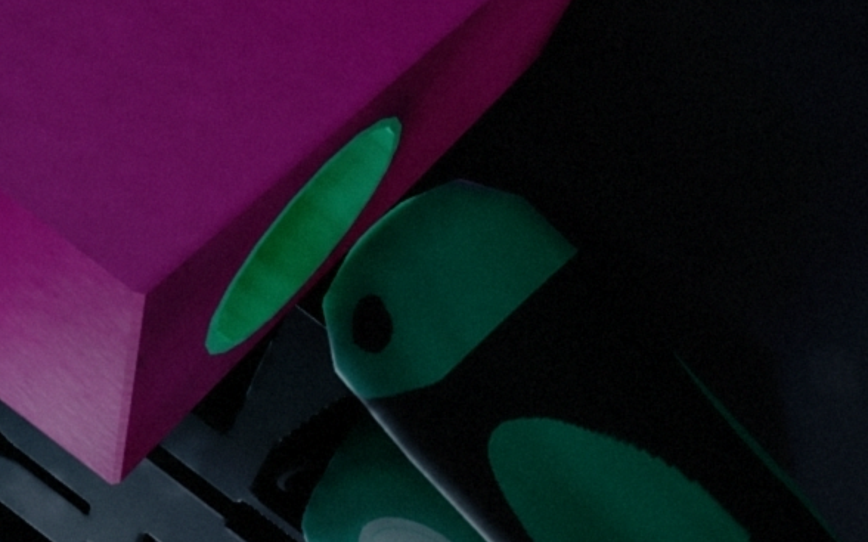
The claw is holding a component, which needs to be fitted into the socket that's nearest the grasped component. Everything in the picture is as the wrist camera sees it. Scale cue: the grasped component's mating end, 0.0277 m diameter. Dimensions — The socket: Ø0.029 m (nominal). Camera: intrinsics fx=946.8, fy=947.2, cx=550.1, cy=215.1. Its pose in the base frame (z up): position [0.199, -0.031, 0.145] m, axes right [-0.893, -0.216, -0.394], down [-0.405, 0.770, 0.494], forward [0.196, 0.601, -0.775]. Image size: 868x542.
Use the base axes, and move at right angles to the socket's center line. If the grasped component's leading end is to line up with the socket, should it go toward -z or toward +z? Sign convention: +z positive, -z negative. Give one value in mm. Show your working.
Move toward the bottom of the picture ≈ 5.1 mm, along [0.18, 0.65, 0.74]
Move further from the camera ≈ 2.1 mm, along [0.20, 0.71, -0.68]
z: 5.1 × 0.74 + 2.1 × -0.68 = 2.3 mm
So: +2.3
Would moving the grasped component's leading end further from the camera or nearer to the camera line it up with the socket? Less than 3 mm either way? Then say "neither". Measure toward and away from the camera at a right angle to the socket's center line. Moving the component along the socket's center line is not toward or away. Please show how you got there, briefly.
Leading end at (381, 229), socket at (310, 235)
Gap along the axis ≈ 6.0 mm
Pushed straight in, it lands at (336, 195)
Its miss has a component of 4.1 px nearer to the camera
Scale that way ≈ 1.98 px/mm
Offset = 4.1 / 1.98 = 2.1 mm
So: neither
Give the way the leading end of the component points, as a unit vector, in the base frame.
[0.92, -0.37, -0.13]
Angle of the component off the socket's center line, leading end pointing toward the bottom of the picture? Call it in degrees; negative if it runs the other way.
-10
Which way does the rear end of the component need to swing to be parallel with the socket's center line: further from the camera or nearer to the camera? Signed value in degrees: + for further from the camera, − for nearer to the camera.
+1
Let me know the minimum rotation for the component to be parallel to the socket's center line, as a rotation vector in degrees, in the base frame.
[-2, -7, 6]
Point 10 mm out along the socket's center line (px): (382, 290)
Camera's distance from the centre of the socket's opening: 10.7 cm
